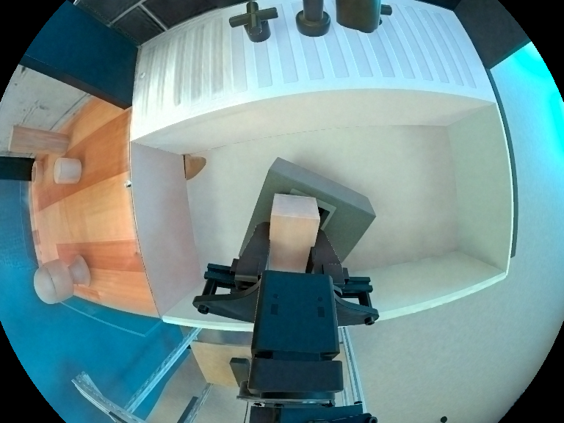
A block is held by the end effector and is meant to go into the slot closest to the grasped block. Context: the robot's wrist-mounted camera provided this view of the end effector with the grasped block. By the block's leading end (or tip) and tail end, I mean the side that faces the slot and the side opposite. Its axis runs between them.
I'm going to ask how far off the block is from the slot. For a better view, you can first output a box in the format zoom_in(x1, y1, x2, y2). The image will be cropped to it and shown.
zoom_in(210, 120, 370, 280)
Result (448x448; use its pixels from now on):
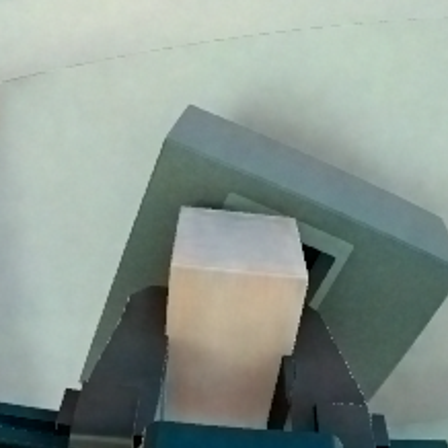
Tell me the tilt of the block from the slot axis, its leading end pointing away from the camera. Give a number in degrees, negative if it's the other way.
1
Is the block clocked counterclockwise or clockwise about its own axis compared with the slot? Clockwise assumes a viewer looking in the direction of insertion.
Counterclockwise
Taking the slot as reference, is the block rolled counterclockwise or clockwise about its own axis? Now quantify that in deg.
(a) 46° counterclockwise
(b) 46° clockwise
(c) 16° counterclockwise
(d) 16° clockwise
c
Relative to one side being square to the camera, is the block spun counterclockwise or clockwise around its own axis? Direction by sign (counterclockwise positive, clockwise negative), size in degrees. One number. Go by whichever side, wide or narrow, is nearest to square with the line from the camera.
-6
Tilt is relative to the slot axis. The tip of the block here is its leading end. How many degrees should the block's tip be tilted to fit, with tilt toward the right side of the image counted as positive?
7°
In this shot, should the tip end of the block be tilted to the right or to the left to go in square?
It should be tilted to the right.
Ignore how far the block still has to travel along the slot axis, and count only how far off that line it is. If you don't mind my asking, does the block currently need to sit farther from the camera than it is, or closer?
farther
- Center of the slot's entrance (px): (239, 321)
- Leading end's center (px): (225, 309)
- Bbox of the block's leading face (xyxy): [166, 205, 295, 393]
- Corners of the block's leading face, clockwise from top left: (180, 205), (295, 217), (260, 393), (166, 385)
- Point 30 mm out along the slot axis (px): (226, 392)
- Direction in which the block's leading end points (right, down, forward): [0.04, -0.49, 0.87]
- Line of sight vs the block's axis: 35°
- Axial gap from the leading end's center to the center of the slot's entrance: 3 mm
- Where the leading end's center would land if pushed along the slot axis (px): (226, 303)
